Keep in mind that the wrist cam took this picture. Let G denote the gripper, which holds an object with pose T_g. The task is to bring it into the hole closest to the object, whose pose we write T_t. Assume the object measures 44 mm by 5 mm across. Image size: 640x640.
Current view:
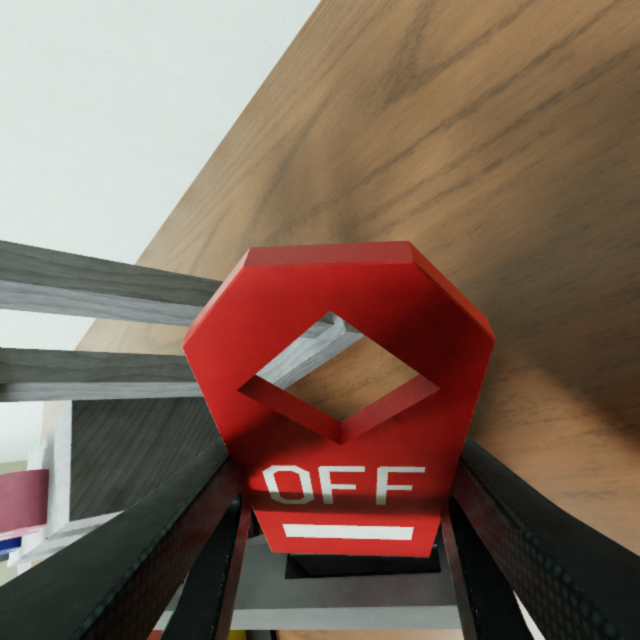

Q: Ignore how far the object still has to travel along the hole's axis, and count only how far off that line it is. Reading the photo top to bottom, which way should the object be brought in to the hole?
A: Toward the bottom
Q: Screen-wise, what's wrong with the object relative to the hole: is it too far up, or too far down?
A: It's too far up on the screen.
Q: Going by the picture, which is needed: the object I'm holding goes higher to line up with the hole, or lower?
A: lower
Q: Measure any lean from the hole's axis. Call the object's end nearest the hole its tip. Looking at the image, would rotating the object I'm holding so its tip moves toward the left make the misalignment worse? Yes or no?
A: Yes
